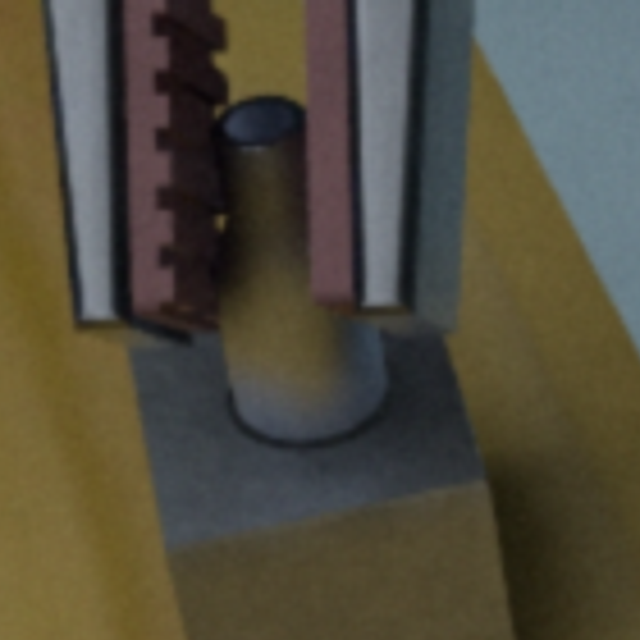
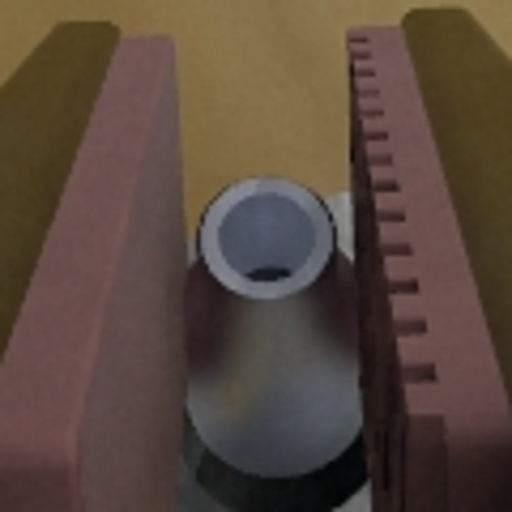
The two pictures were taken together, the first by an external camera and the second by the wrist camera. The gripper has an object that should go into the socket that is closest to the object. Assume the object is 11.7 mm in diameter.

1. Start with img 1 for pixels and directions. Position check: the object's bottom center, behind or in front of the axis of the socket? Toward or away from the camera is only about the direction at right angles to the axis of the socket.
in front
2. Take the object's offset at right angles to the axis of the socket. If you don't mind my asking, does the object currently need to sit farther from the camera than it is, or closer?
farther
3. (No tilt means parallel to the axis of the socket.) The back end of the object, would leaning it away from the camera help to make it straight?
No
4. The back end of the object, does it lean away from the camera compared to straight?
Yes
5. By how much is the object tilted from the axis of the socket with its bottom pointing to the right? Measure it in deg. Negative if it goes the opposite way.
0
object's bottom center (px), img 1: x=311, y=394
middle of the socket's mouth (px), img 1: x=314, y=391
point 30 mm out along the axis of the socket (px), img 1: x=249, y=69
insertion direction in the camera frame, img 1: [0.11, 0.71, 0.70]
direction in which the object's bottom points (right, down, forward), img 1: [0.11, 0.73, 0.68]
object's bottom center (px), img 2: x=278, y=391
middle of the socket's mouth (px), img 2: x=282, y=421
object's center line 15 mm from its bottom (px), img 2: x=271, y=307
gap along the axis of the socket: 1.1 mm
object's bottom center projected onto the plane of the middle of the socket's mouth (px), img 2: x=278, y=397
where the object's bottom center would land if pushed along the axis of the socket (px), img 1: x=314, y=405
